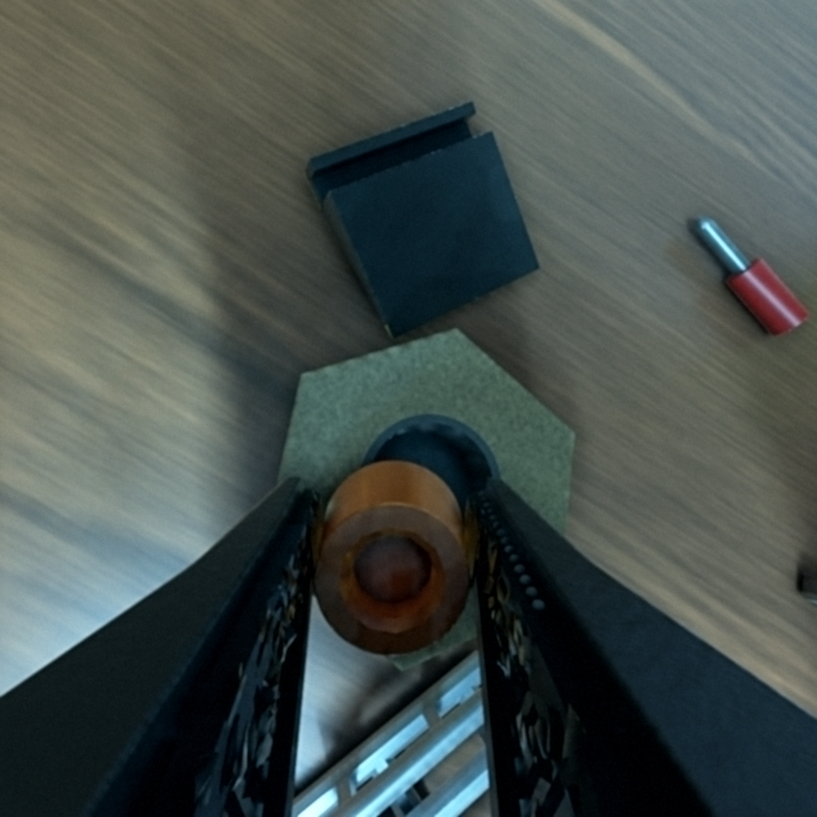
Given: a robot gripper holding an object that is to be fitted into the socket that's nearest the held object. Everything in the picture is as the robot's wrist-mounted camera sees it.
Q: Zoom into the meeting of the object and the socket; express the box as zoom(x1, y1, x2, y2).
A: zoom(150, 240, 590, 680)
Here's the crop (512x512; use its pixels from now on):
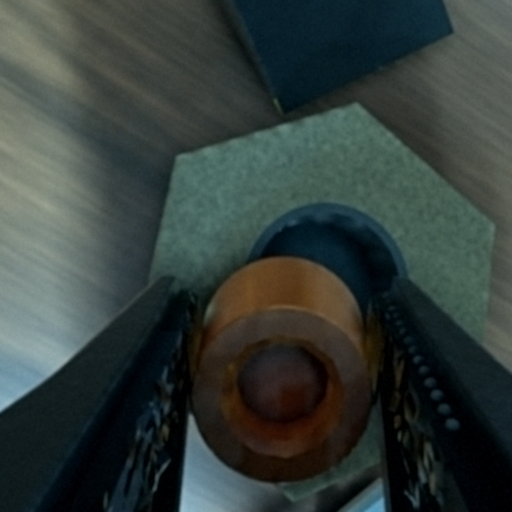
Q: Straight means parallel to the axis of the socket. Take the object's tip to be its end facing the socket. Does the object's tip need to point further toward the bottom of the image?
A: Yes
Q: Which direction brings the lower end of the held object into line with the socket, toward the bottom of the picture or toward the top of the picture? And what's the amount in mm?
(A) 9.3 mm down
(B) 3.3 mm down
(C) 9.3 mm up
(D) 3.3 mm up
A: C
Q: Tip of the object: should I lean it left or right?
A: Left.
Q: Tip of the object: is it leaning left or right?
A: Right.
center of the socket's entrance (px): x=328, y=287
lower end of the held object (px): x=283, y=336
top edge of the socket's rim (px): x=327, y=212
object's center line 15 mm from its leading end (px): x=283, y=364
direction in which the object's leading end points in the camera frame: [-0.03, -0.04, 1.00]
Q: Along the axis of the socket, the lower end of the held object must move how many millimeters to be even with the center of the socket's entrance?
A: Hard to tell when looking along the axis: probably 2 to 14 mm. A side view would help.
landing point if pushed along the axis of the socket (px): x=277, y=334
